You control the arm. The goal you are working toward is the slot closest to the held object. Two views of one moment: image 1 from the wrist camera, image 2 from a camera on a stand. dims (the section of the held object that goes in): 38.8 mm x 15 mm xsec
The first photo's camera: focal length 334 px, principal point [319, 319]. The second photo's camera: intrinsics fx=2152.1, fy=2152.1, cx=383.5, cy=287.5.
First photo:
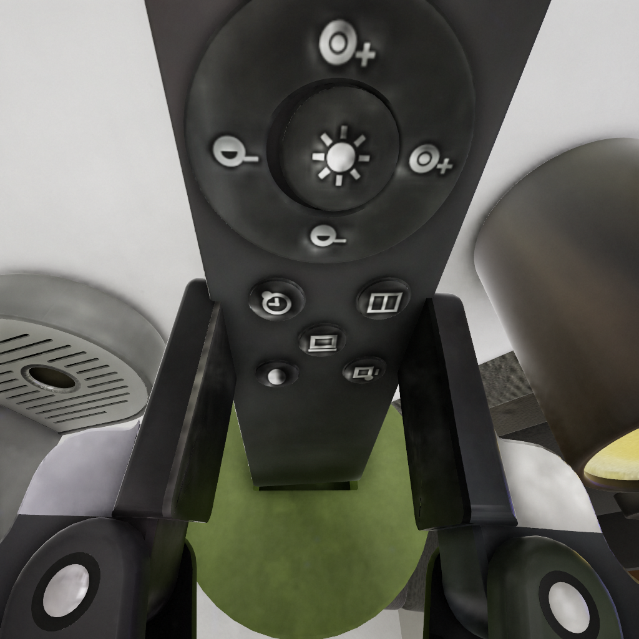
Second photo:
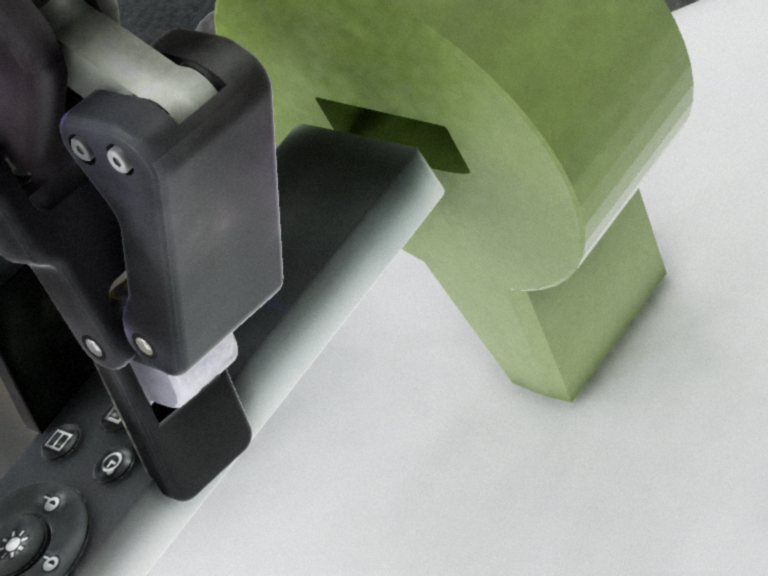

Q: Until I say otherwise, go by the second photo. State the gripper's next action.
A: Turn the held object 3° clockwise, as seen from its tail end. Then push it straight in.

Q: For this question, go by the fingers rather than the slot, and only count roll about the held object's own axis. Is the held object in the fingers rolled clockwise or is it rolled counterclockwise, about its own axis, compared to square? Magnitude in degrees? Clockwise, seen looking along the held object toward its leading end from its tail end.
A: Counterclockwise, 5°
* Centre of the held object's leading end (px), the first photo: [306, 463]
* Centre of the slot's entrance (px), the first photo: [306, 468]
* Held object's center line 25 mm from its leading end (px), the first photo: [309, 432]
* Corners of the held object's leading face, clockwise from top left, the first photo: [255, 446], [354, 442], [360, 481], [253, 487]
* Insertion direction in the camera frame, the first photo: [-0.05, 0.69, 0.72]
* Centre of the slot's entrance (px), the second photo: [392, 137]
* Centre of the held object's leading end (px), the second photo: [373, 157]
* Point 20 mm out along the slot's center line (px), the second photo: [338, 203]
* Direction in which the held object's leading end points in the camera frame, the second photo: [0.58, -0.74, 0.36]
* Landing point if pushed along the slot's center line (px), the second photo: [391, 135]
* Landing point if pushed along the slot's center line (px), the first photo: [306, 470]
